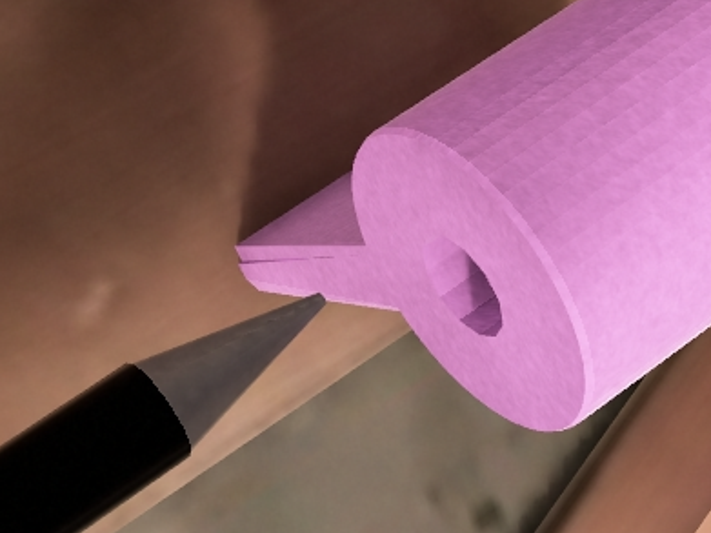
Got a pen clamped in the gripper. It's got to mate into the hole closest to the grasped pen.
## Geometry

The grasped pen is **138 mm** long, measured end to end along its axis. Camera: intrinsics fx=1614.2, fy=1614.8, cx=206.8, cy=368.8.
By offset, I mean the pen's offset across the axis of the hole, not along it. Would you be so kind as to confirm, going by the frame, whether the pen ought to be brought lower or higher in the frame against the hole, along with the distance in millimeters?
Lower, 5.0 mm

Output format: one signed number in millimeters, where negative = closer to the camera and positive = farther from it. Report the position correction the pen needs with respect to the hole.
7.0

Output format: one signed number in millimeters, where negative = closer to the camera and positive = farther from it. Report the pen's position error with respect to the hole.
-7.0

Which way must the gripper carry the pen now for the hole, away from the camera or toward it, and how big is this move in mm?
Away from the camera, 7.0 mm.
